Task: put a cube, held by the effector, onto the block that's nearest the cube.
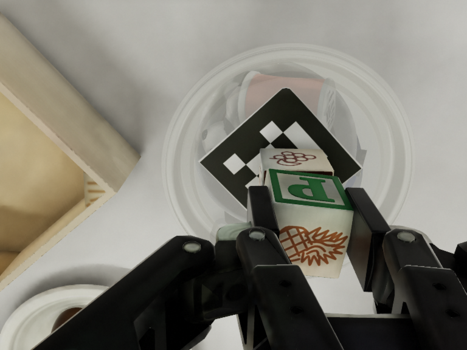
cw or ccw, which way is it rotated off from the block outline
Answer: cw

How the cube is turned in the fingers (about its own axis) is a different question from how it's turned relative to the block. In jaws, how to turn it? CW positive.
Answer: -6.0°

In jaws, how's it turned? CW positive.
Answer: +6.0°

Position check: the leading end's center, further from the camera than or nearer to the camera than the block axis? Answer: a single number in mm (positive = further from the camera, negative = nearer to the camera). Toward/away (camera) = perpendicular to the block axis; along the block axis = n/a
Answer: -0.6

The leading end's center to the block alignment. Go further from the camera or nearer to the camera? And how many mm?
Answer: 0.6 mm further

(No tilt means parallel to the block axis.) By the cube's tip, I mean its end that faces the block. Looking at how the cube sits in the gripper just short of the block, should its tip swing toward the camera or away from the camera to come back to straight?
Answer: Its tip should swing 3.9° away from the camera.
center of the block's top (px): [296, 202]
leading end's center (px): [296, 203]
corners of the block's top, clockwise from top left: [262, 168], [335, 170], [328, 234], [259, 233]
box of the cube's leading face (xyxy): [256, 167, 338, 237]
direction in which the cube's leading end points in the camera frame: [-0.01, -0.41, 0.91]
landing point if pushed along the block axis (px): [295, 201]
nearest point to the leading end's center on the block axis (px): [297, 204]
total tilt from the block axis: 3.9°
